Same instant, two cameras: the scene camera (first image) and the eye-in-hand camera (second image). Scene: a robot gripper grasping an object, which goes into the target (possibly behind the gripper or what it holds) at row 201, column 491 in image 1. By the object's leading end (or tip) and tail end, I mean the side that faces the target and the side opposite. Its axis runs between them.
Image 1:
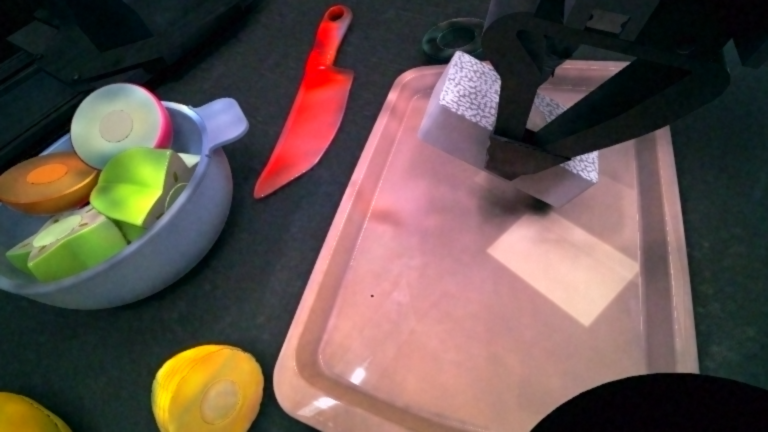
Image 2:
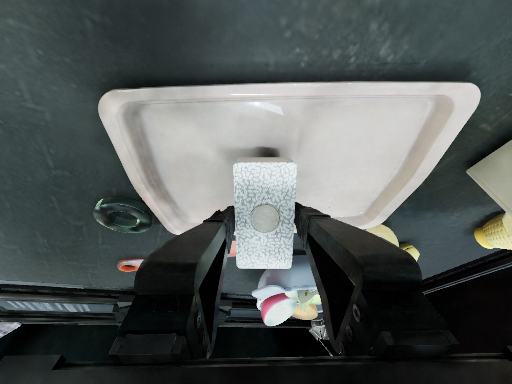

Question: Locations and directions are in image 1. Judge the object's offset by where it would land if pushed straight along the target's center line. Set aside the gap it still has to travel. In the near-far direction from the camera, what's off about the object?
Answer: It's too far from the camera.

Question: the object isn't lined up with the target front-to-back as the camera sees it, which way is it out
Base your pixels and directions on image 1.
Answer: back, away from the camera

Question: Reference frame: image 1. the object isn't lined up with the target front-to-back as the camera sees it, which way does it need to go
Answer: forward, toward the camera

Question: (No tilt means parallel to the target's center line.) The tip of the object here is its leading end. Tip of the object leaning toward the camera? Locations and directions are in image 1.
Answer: No

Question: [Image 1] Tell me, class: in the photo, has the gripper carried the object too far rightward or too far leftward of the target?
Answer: It has carried it too far rightward.

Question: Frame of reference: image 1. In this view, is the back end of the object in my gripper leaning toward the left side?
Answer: No

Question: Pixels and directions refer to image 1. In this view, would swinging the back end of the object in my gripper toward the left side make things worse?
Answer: No

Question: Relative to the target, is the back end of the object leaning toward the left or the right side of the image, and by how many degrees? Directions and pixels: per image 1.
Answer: Toward the right side, 33 degrees
